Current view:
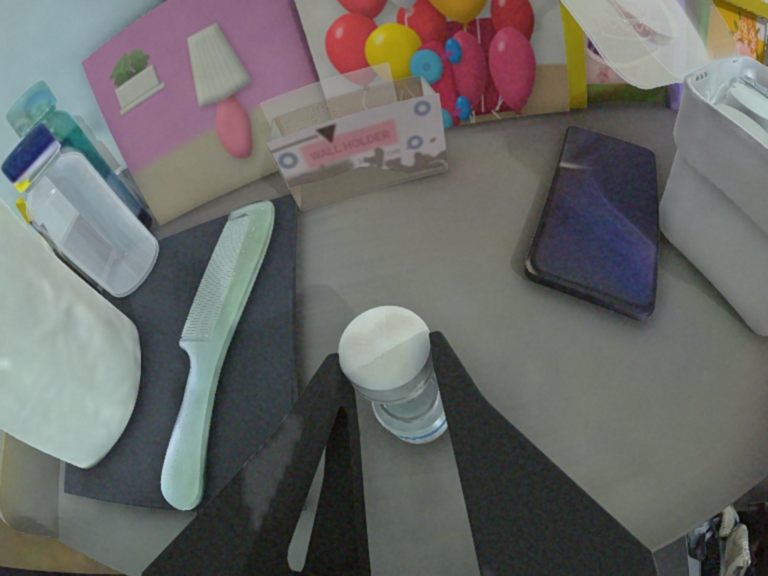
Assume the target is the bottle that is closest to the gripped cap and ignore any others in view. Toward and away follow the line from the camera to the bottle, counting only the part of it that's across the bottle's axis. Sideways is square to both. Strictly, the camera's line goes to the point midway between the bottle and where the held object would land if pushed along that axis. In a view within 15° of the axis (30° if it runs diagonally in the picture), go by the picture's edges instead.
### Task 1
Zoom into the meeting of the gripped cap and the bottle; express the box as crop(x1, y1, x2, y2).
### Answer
crop(320, 290, 480, 450)
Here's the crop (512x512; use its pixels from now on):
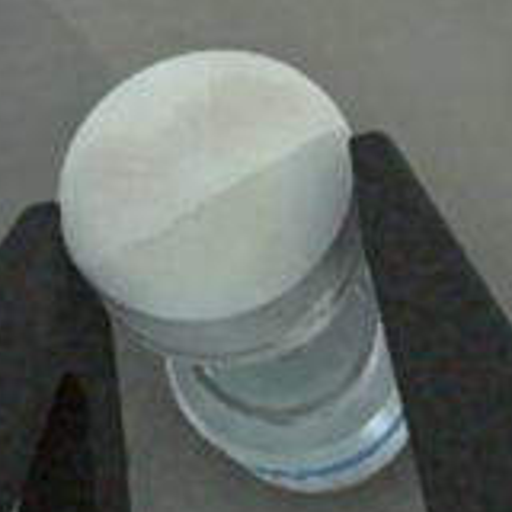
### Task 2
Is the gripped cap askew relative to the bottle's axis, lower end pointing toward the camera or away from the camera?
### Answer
Toward
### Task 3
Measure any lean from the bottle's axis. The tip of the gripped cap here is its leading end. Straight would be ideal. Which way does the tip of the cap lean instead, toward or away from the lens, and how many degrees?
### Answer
Toward the lens, 4°
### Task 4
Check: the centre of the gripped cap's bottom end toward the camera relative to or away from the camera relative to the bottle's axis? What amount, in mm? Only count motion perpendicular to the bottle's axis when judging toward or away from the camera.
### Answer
Away, 6.2 mm
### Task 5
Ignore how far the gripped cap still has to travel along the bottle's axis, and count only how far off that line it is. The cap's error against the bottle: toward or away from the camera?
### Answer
Away
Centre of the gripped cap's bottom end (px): (228, 231)
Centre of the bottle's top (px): (278, 323)
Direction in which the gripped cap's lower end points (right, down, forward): [0.22, 0.58, 0.79]
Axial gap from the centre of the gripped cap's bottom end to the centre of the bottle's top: 14.4 mm
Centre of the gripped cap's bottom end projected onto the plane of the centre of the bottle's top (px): (253, 275)
